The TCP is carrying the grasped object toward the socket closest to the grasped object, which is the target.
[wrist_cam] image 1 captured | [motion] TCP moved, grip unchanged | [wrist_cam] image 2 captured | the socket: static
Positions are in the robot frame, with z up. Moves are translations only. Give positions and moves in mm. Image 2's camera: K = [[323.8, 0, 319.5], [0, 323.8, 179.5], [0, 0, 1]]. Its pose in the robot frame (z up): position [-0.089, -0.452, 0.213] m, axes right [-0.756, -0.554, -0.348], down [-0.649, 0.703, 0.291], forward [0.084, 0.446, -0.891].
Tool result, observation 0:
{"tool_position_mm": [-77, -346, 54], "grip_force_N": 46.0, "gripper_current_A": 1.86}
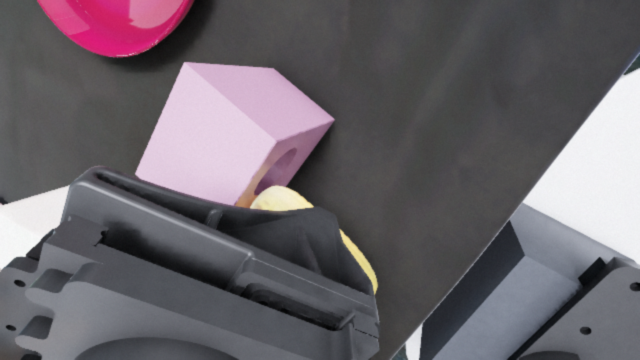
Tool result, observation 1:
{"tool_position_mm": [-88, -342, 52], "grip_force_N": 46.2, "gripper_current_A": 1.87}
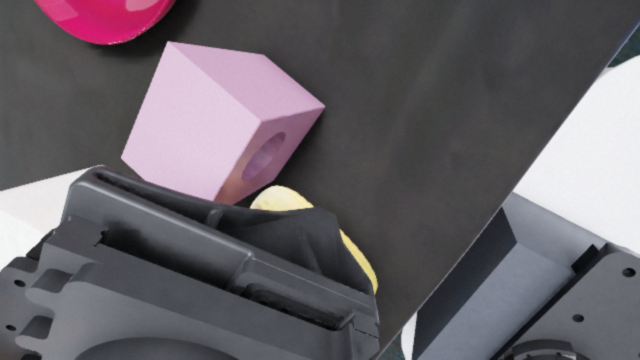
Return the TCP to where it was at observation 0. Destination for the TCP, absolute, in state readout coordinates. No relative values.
[-77, -346, 54]
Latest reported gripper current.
1.87 A
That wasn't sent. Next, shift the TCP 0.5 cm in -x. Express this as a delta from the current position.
[-5, 0, 0]
